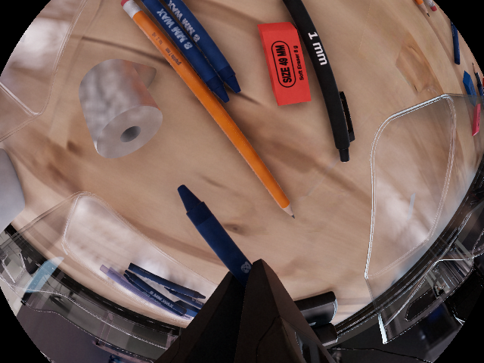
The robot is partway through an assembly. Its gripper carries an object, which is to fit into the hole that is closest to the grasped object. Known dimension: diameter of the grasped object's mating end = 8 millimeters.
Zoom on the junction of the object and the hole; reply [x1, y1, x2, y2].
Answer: [100, 90, 300, 290]
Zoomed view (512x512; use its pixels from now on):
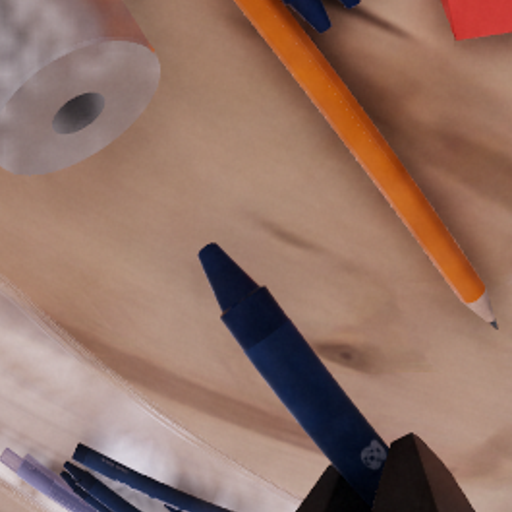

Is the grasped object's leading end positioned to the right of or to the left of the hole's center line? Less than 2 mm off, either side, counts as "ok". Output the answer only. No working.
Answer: Right

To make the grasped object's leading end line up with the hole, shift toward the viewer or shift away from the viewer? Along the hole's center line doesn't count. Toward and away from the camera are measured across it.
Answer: Toward

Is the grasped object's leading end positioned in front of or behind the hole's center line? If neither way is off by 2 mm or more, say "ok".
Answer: Behind

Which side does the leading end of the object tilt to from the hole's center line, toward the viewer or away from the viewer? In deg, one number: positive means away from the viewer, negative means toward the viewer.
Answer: -1
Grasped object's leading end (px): (205, 247)
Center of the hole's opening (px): (78, 113)
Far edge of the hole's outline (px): (86, 126)
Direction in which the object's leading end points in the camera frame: [-0.58, -0.82, -0.02]
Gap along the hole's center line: 26.7 mm
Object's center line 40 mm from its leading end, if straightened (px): (371, 465)
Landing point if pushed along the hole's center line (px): (117, 106)
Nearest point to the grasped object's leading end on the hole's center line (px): (168, 266)
